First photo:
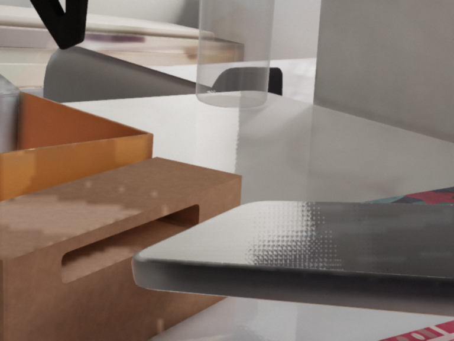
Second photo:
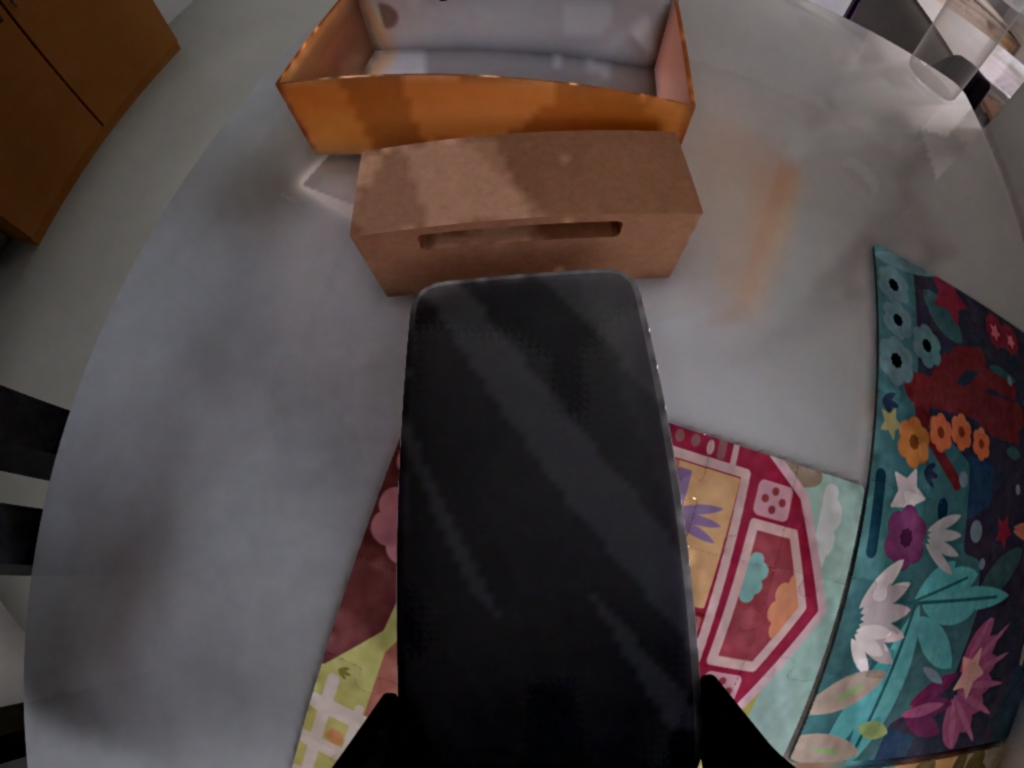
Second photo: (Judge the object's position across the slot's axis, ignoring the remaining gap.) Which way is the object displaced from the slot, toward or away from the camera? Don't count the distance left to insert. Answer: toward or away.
toward
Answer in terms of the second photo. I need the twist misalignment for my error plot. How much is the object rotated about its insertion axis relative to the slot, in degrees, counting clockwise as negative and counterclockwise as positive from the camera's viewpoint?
2°
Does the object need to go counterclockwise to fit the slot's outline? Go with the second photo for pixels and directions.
No
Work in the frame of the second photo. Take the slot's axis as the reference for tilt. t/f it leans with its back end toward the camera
true
